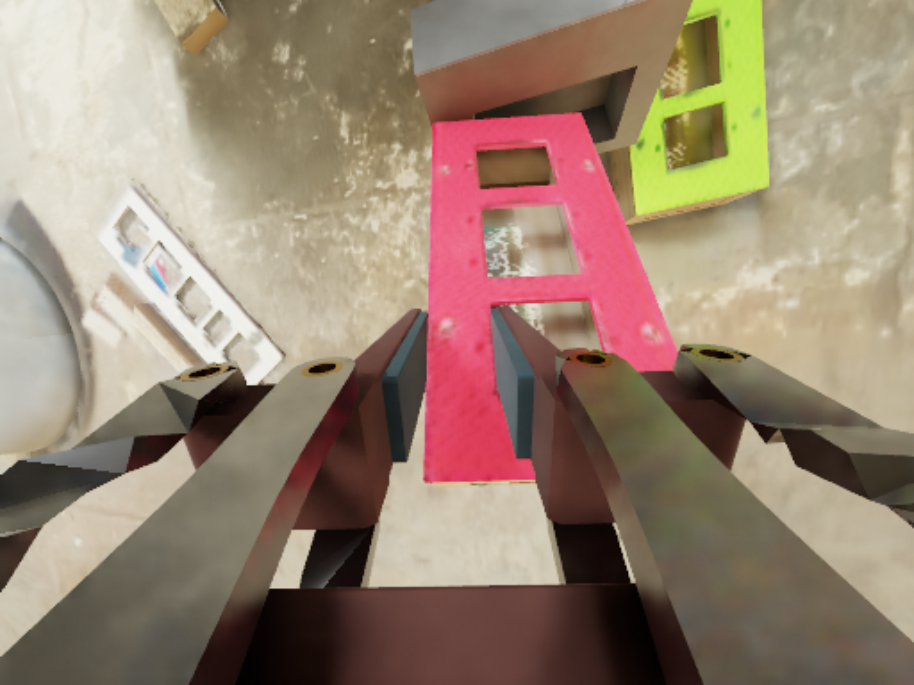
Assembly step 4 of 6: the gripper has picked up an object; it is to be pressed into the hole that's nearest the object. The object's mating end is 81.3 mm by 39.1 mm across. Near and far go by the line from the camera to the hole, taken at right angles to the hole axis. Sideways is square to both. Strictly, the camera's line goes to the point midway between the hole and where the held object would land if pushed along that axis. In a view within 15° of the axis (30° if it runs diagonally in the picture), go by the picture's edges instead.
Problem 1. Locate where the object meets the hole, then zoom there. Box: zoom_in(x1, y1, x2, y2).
zoom_in(300, 0, 780, 480)
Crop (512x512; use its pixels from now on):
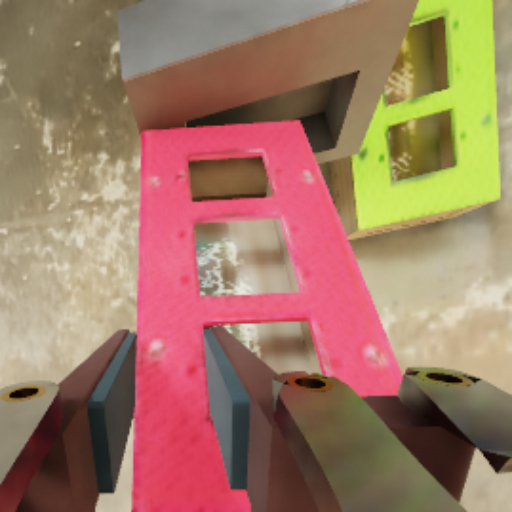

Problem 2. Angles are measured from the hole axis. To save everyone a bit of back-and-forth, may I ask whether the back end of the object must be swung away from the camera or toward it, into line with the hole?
Away

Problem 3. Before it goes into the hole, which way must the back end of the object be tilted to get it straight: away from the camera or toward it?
The back end must be tilted 12° away from the camera.

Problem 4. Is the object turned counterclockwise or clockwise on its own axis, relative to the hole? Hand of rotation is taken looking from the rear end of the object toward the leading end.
Clockwise

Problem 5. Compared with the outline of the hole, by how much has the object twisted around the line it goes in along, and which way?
Clockwise, 11°.

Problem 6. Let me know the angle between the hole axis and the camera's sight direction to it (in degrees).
43 degrees

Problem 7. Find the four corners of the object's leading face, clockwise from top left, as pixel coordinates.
(141, 130), (299, 120), (279, 192), (149, 199)

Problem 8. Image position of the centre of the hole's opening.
(264, 136)

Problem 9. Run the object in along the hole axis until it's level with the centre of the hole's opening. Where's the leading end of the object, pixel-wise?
(215, 155)

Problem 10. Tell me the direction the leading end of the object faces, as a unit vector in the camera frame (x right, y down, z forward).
[-0.02, -0.89, 0.46]

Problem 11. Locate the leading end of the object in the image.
(216, 164)

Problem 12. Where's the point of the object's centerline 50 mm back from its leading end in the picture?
(226, 224)

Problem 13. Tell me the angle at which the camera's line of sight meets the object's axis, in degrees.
31 degrees

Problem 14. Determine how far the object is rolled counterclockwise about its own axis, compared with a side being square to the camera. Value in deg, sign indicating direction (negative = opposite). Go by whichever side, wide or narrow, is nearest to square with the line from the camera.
-14

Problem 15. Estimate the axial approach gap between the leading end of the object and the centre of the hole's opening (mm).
6.6 mm

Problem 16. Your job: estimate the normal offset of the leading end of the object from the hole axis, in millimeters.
27.7 mm
